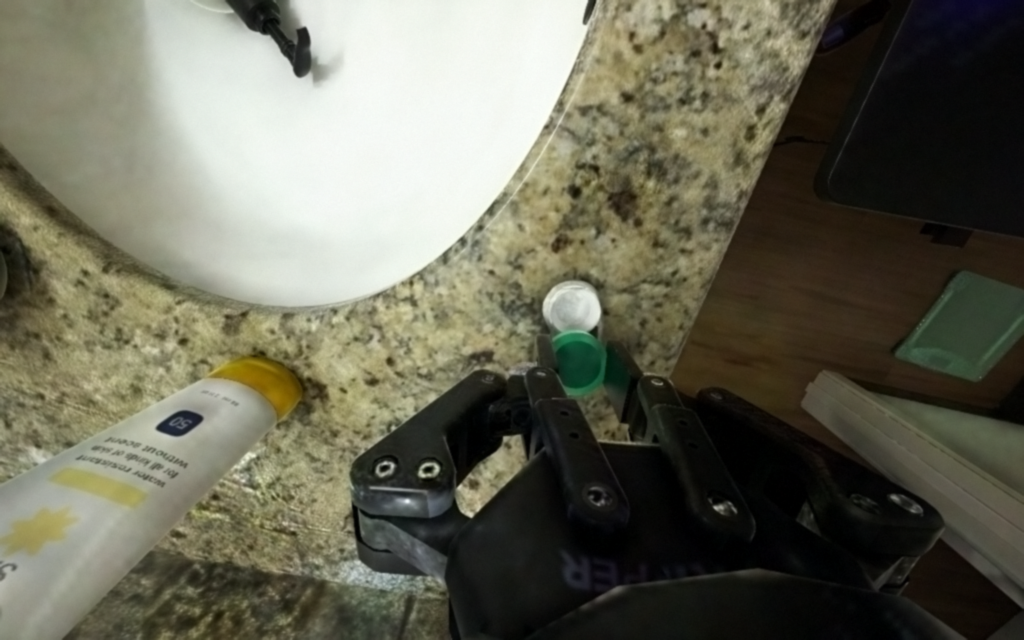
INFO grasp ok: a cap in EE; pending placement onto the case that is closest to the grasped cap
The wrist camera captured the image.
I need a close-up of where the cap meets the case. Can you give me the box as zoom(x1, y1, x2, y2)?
zoom(490, 260, 660, 430)
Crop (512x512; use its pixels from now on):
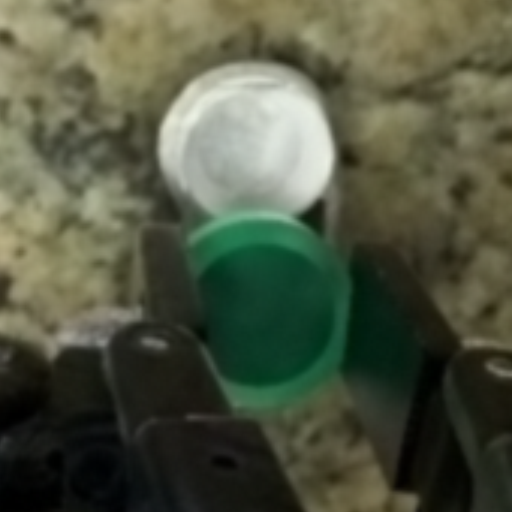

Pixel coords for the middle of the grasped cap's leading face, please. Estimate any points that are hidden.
[251, 300]

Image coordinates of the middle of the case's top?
[255, 160]

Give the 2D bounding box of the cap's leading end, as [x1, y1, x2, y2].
[159, 210, 343, 389]

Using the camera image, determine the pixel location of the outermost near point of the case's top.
[232, 89]

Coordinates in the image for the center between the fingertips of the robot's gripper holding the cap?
[259, 281]

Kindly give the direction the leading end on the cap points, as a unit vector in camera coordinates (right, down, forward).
[0.01, -0.15, 0.99]

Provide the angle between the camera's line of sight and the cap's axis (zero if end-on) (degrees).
18

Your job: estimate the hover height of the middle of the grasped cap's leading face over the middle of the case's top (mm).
13.5

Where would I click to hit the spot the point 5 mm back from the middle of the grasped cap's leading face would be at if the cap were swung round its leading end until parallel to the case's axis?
[255, 315]

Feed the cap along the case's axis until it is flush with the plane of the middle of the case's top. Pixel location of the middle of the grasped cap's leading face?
[241, 265]

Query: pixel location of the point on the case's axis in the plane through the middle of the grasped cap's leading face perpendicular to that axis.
[266, 190]

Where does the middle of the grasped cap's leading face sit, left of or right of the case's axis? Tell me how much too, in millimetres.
7.8 mm left

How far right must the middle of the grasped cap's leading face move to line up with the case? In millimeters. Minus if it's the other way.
7.8

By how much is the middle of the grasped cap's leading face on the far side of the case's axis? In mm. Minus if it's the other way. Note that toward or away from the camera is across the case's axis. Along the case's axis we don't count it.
18.4

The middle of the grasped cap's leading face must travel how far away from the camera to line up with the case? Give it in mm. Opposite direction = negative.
-18.4

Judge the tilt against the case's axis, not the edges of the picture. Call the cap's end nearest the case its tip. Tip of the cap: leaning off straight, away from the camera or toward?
Away

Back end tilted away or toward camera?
toward

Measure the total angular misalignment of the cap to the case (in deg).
13
